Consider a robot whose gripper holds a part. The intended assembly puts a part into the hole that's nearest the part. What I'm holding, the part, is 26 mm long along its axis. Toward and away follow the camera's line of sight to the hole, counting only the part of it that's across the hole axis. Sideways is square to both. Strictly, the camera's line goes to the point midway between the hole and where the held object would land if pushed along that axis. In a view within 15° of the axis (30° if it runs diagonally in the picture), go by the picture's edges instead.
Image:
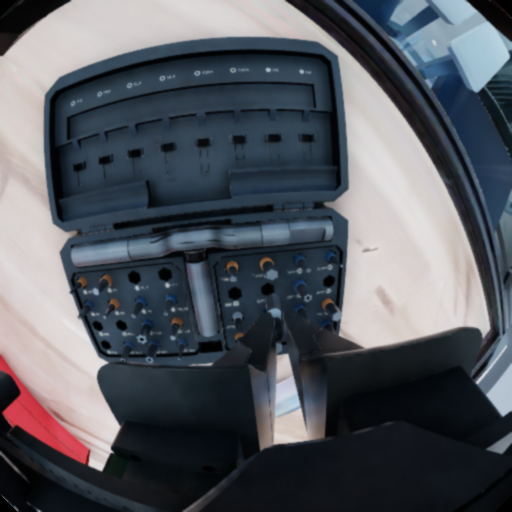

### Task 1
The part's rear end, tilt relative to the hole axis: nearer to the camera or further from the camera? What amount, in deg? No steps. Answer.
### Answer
14° further

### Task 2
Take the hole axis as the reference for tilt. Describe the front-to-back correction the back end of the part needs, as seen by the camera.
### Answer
Leaning toward the camera

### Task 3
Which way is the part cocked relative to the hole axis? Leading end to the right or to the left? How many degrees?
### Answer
9° right

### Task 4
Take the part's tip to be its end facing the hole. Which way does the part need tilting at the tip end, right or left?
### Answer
Left

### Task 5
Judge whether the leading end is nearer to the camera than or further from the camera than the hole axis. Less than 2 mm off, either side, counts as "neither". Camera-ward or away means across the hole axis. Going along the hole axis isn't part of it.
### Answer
nearer

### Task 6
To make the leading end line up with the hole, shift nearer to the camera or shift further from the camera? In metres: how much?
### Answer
0.0032 m further

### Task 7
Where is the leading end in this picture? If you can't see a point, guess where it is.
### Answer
(272, 297)

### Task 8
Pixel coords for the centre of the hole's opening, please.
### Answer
(267, 289)

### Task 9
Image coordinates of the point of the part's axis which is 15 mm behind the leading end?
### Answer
(275, 321)

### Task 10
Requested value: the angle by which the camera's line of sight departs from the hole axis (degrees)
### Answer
28

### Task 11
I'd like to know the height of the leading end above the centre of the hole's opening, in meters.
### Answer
0.0152

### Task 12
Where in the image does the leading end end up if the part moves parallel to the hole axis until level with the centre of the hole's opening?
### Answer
(266, 284)

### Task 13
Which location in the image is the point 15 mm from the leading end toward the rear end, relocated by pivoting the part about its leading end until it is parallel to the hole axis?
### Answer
(278, 314)
